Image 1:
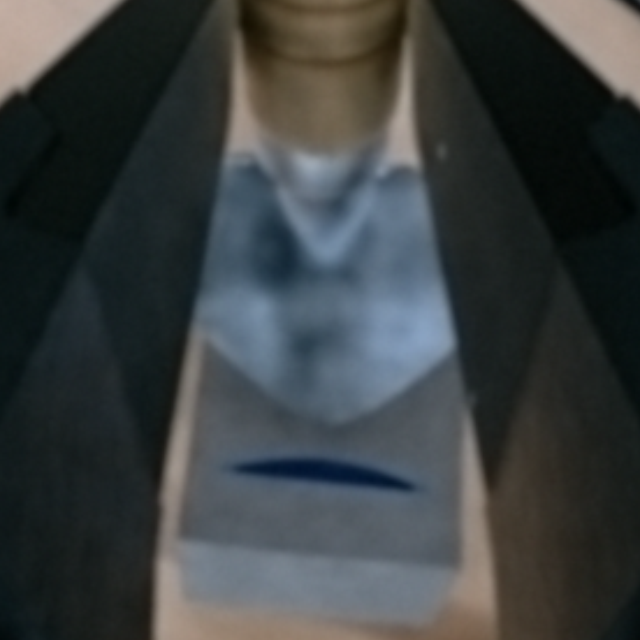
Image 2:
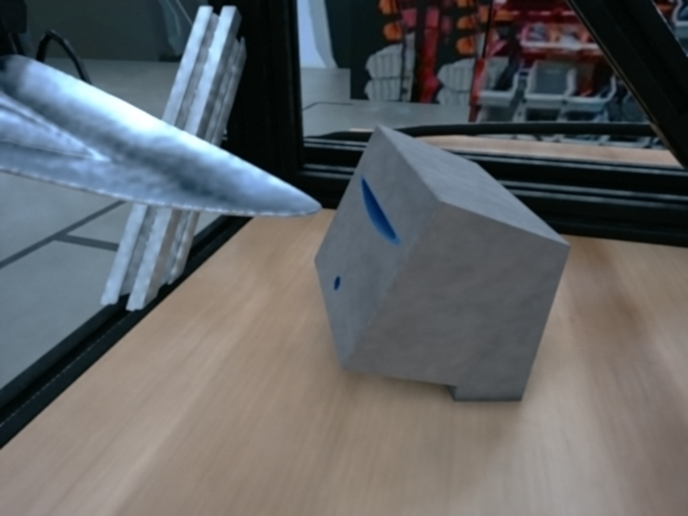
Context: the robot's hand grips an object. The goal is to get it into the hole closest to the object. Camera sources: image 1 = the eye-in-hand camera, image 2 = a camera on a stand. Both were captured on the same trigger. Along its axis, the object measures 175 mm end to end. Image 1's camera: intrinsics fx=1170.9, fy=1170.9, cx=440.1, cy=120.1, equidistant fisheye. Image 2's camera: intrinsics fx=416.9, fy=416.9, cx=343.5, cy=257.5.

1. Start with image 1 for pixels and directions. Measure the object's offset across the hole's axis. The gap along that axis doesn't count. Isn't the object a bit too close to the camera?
No
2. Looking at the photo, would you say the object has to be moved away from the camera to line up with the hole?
No
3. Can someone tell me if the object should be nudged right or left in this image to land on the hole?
It should be nudged right.
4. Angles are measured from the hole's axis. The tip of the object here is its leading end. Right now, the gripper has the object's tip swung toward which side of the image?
Right
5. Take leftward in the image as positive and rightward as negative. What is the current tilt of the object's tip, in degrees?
-5°
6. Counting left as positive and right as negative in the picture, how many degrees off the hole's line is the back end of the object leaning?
5°
